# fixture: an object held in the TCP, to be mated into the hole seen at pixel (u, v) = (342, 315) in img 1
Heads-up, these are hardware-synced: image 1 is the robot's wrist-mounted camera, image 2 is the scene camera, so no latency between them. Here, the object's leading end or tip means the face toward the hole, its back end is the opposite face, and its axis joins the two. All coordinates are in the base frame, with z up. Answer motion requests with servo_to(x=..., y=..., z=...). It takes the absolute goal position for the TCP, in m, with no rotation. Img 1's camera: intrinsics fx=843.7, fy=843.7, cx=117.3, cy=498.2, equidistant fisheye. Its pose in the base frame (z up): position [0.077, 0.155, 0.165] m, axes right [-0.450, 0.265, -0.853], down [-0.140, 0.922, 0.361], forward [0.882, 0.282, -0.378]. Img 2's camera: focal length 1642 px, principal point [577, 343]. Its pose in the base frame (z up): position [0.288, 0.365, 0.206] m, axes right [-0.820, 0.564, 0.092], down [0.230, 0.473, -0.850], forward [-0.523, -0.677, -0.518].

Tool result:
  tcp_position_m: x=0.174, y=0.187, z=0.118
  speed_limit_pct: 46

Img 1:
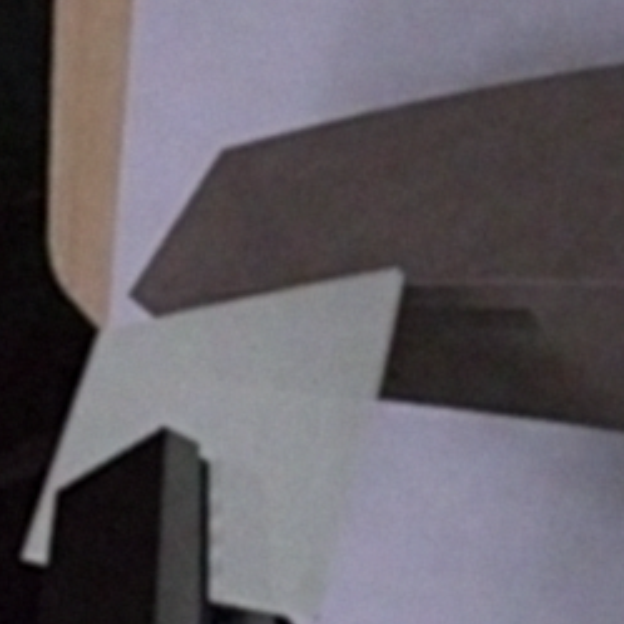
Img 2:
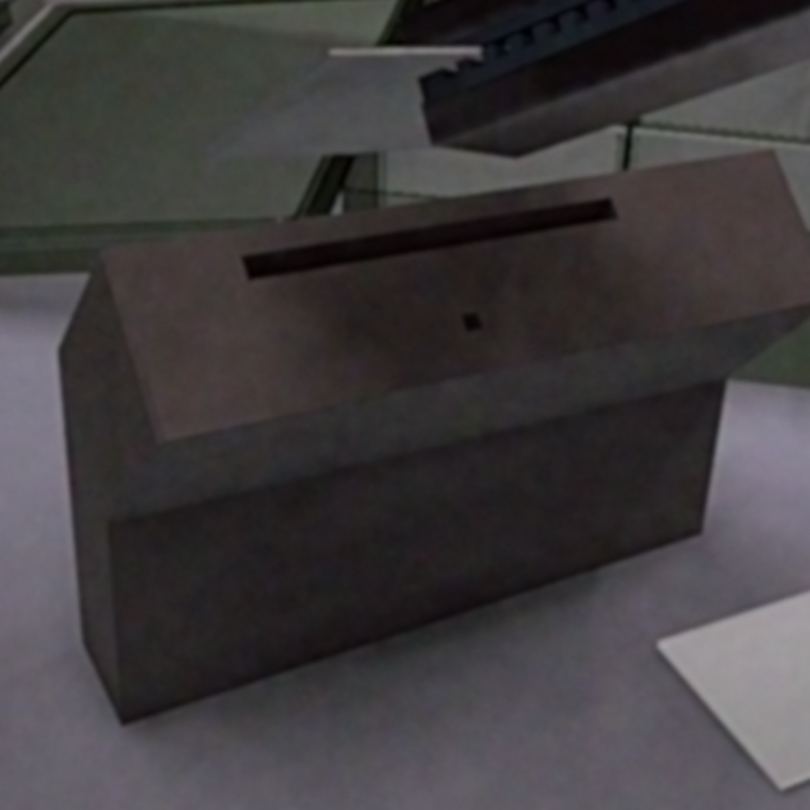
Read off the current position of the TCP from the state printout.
x=0.174, y=0.187, z=0.118
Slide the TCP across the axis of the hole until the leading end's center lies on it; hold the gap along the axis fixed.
servo_to(x=0.166, y=0.197, z=0.110)
